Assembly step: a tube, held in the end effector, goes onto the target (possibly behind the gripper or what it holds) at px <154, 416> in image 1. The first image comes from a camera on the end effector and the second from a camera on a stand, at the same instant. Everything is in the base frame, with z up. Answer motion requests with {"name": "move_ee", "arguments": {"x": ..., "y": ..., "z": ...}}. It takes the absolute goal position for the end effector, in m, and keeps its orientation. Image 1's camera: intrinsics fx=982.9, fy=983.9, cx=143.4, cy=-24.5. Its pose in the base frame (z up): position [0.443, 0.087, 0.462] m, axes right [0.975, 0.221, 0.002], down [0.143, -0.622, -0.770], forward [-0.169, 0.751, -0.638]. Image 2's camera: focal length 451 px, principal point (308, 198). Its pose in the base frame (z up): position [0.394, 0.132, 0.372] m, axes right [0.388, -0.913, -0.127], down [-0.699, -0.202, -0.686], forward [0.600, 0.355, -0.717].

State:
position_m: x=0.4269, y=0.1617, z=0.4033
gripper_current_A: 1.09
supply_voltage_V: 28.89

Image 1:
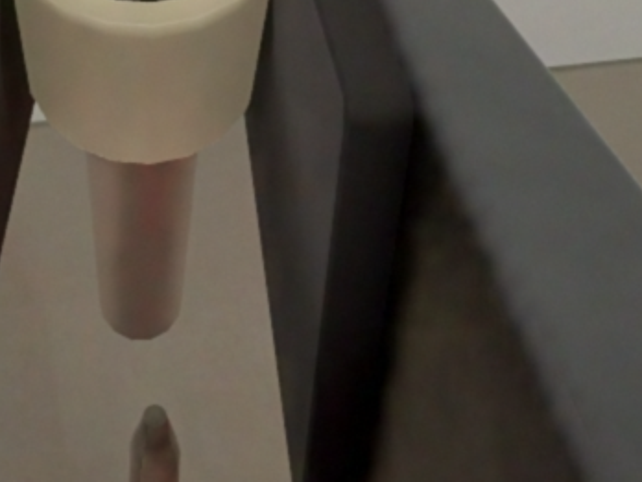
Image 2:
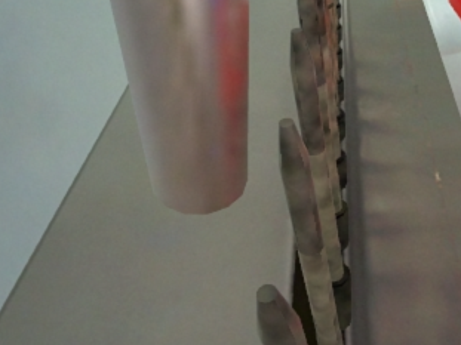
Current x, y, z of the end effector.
x=0.4269, y=0.1617, z=0.4033
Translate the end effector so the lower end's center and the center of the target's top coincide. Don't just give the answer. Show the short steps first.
Now at x=0.4269, y=0.1617, z=0.4033
Move by x=0.0028, y=-0.0016, z=-0.0313
x: 0.4269 + 0.0028 = 0.4297
y: 0.1617 - 0.0016 = 0.1601
z: 0.4033 - 0.0313 = 0.3720
Final answer: {"name": "move_ee", "arguments": {"x": 0.4297, "y": 0.1601, "z": 0.3720}}
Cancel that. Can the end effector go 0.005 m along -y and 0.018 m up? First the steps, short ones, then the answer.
Now at x=0.4269, y=0.1617, z=0.4033
Move by x=0.0000, y=-0.0050, z=0.0180
x: 0.4269 + 0.0000 = 0.4269
y: 0.1617 - 0.0050 = 0.1567
z: 0.4033 + 0.0180 = 0.4213
Final answer: {"name": "move_ee", "arguments": {"x": 0.4269, "y": 0.1567, "z": 0.4213}}
